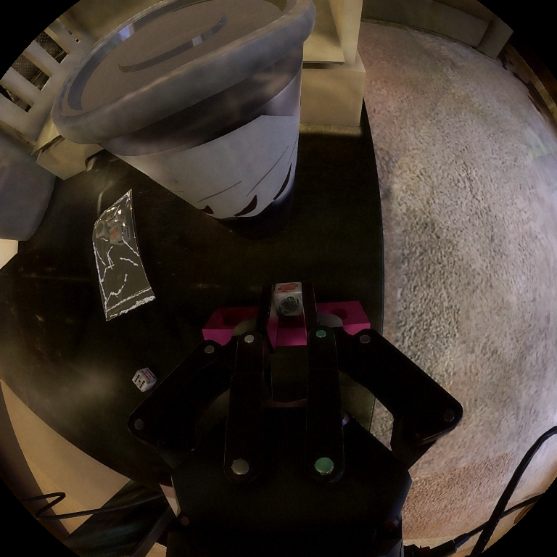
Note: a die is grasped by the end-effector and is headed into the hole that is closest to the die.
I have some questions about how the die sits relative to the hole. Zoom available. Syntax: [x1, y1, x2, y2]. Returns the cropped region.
[260, 260, 360, 360]
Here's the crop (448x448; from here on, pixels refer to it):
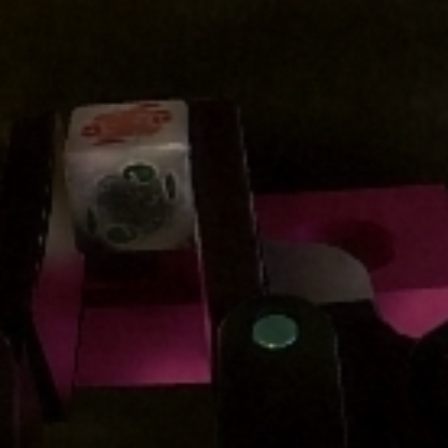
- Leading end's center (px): [138, 224]
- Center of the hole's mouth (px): [100, 258]
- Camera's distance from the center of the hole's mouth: 15.5 cm
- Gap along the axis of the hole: 8.5 mm
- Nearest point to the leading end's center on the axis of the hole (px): [95, 207]
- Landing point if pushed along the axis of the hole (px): [142, 277]
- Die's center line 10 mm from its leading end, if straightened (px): [132, 158]

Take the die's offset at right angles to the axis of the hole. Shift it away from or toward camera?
Away

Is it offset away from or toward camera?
Toward

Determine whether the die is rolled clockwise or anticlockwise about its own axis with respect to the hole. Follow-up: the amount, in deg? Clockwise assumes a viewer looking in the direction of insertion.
0.3 degrees anticlockwise
